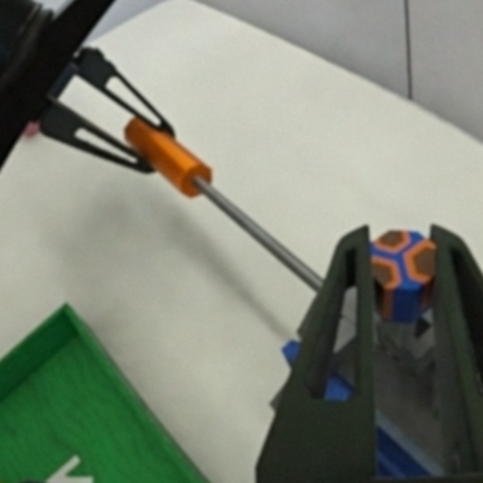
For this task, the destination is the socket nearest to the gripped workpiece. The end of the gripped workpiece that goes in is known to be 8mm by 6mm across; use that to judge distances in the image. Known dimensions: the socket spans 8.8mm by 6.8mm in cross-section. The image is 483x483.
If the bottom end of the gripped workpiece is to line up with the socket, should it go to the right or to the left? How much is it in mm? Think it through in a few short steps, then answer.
Bottom at (396, 341), socket at (414, 323)
Gap along the axis ≈ 2.7 mm
Pushed straight in, it lands at (396, 345)
Its miss has a component of 17.7 px to the left
Scale that way ≈ 3.37 px/mm
Offset = 17.7 / 3.37 = 5.3 mm
Answer: 5.3 mm right
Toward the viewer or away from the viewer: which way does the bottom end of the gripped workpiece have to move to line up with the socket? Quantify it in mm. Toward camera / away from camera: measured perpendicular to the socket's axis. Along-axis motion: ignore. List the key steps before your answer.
Bottom at (396, 341), socket at (414, 323)
Gap along the axis ≈ 2.7 mm
Pushed straight in, it lands at (396, 345)
Its miss has a component of 21.5 px toward the viewer
Scale that way ≈ 2.99 px/mm
Offset = 21.5 / 2.99 = 7.2 mm
Answer: 7.2 mm away
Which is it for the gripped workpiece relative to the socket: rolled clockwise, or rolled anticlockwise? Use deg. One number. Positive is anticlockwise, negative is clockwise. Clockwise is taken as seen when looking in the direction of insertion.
-5
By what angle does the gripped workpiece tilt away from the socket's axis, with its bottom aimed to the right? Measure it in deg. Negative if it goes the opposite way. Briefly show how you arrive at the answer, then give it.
Bottom at (396, 341)
30 mm back along its center line: (400, 286)
If it were straight, that would be at (394, 284)
The difference has a component of 5.5 px to the right
At about 4.16 px/mm, that's 5.5 / 4.16 = 1.3 mm
Its top leans asin(1.3 / 30) = 2° that way, so its bottom points to the left
Answer: -2
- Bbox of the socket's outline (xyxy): [396, 308, 433, 340]
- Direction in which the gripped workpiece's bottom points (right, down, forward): [0.09, 0.56, 0.82]
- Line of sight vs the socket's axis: 29°
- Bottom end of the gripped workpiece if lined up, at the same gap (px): (414, 319)
